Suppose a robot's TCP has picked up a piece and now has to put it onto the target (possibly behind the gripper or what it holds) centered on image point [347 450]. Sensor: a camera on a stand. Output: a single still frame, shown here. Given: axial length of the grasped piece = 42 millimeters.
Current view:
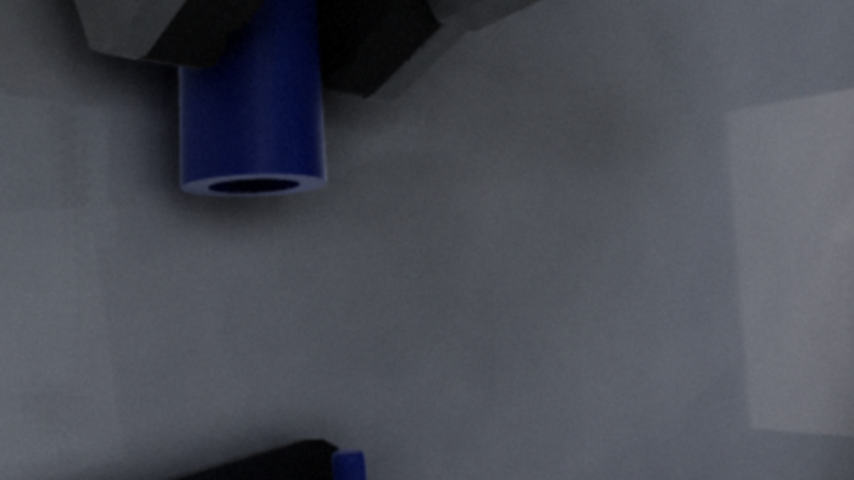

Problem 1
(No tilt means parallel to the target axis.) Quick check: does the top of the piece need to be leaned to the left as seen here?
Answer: Yes.
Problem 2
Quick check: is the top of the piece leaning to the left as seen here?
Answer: No.
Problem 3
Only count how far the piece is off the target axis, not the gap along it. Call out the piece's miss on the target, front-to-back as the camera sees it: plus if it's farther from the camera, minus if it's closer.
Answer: +3.1 mm
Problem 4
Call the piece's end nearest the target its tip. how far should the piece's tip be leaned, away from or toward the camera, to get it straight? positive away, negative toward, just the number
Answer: +6°
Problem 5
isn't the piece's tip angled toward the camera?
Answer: yes
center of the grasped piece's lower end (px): (253, 186)
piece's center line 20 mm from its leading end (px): (248, 31)
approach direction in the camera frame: [0.13, 0.99, 0.10]
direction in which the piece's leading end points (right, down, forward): [0.04, 1.00, 0.00]
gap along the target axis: 35.4 mm
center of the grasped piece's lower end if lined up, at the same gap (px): (315, 176)
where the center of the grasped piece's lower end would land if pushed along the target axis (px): (287, 452)
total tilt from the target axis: 7 degrees
